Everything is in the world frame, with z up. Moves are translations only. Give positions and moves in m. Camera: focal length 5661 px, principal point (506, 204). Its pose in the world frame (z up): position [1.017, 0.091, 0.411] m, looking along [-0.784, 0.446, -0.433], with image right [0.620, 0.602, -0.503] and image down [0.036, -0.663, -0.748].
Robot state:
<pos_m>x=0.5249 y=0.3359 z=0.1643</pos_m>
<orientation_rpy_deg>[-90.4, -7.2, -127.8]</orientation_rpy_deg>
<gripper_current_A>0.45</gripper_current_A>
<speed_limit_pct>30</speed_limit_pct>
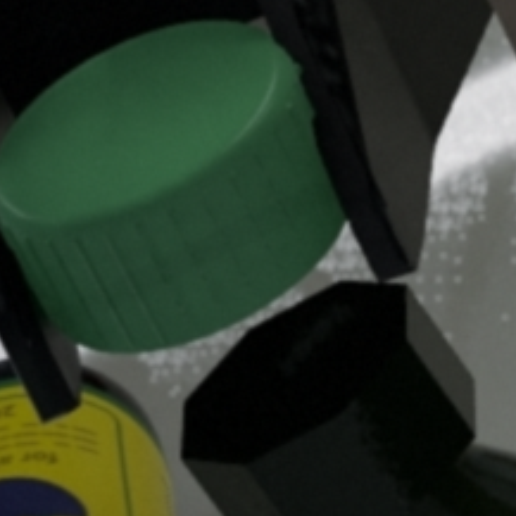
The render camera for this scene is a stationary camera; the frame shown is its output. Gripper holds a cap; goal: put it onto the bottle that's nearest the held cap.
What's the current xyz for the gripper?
x=0.5249 y=0.3359 z=0.1643
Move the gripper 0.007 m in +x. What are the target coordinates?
x=0.5319 y=0.3359 z=0.1643
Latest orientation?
[-90.4, -7.2, -127.8]
